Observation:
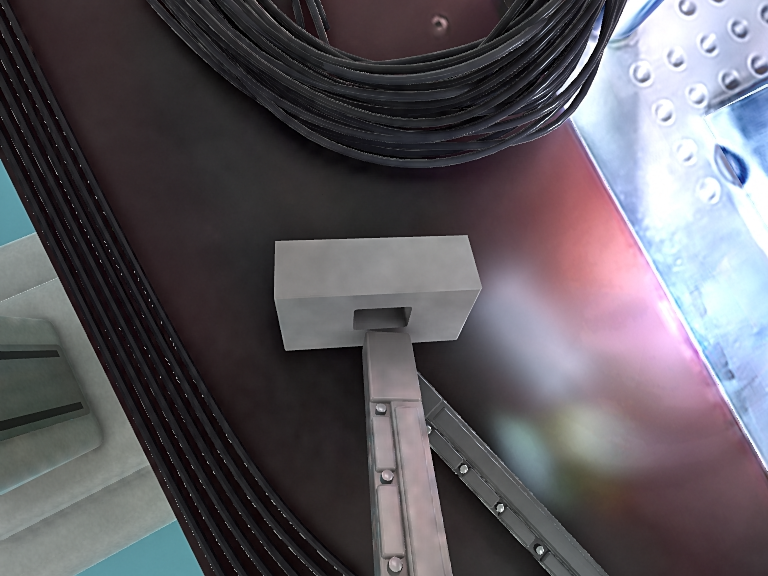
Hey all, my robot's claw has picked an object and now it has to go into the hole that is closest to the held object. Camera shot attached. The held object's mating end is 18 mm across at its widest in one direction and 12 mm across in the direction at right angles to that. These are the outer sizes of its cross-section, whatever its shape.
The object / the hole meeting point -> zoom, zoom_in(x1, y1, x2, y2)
zoom_in(290, 220, 600, 530)
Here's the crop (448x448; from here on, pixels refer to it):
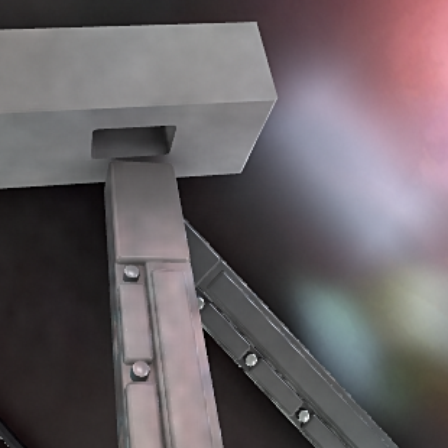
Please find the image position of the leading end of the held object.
(138, 175)
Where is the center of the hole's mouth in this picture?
(132, 142)
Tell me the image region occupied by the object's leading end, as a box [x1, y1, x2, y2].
[103, 158, 174, 192]
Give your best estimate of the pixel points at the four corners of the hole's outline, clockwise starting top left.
(92, 129), (177, 125), (169, 154), (90, 159)
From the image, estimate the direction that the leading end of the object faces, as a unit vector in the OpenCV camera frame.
[-0.08, -0.62, 0.78]
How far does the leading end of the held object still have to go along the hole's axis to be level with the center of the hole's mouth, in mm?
3 mm
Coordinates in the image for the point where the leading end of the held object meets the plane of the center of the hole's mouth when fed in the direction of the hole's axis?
(137, 165)
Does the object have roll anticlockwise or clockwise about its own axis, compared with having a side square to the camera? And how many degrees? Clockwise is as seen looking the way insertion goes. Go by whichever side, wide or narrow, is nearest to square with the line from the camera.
13.1 degrees clockwise
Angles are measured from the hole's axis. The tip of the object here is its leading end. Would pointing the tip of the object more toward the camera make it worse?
No
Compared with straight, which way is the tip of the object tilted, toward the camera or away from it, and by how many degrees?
Away from the camera, 18.0°
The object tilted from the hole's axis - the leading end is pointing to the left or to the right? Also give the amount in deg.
0.6 degrees right
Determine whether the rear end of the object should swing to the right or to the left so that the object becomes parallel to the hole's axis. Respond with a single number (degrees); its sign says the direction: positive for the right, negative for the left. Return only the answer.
+0.6
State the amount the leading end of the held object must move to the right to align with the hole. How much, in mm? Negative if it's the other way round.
0
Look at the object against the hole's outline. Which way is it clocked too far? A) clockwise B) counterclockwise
A
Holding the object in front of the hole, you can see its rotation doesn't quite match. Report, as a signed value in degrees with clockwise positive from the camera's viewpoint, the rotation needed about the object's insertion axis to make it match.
-4.9 degrees
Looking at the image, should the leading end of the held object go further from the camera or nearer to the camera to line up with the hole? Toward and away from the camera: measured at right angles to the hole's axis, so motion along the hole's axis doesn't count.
nearer
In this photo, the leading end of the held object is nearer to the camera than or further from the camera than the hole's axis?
further
